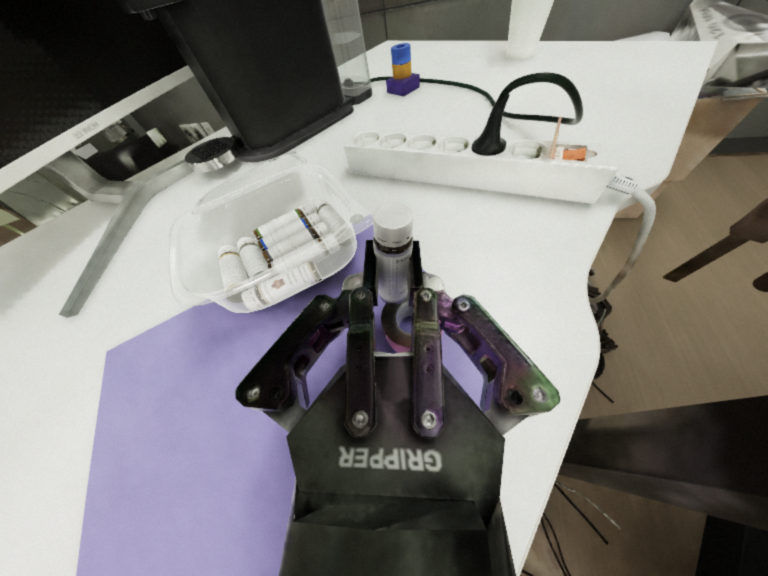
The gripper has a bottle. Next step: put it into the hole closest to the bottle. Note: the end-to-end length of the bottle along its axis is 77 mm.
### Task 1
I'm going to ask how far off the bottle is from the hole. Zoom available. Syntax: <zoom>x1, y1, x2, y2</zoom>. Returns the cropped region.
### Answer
<zoom>320, 190, 470, 340</zoom>
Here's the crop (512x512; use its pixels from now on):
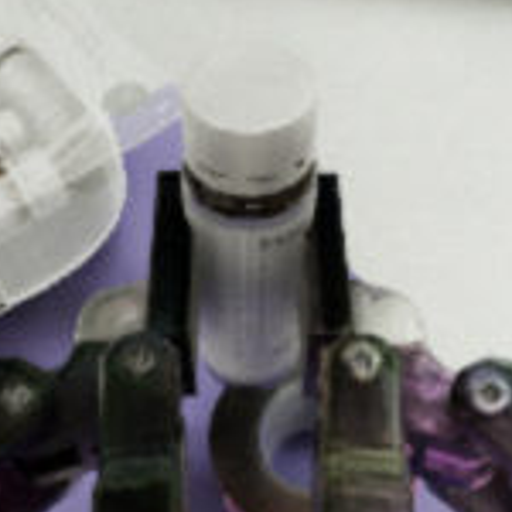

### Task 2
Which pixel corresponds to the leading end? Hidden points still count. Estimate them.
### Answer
[248, 349]

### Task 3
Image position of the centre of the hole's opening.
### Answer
[315, 434]

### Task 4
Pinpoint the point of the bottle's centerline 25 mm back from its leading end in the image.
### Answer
[248, 286]

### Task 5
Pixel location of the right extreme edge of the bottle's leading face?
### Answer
[298, 345]

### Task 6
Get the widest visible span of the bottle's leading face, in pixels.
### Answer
100

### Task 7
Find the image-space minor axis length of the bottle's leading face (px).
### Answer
84

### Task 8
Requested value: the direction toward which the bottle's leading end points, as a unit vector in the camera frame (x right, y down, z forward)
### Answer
[0.03, 0.54, 0.84]

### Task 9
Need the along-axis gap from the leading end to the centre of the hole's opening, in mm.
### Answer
16.9

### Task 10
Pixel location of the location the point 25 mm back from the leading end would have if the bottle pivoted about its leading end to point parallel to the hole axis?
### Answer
[235, 286]

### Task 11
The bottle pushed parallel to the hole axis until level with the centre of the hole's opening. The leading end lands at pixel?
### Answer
[256, 385]

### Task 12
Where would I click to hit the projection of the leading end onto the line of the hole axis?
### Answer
[311, 401]

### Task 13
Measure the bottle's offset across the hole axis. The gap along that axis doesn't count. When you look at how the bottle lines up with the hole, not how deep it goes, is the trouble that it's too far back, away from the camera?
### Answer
Yes

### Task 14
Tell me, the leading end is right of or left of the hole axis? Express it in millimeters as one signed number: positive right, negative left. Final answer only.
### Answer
-12.3

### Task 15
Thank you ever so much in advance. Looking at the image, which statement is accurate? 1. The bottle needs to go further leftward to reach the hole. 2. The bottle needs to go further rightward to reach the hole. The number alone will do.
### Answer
2

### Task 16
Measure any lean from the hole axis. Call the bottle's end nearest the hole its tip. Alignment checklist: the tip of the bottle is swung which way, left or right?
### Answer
left
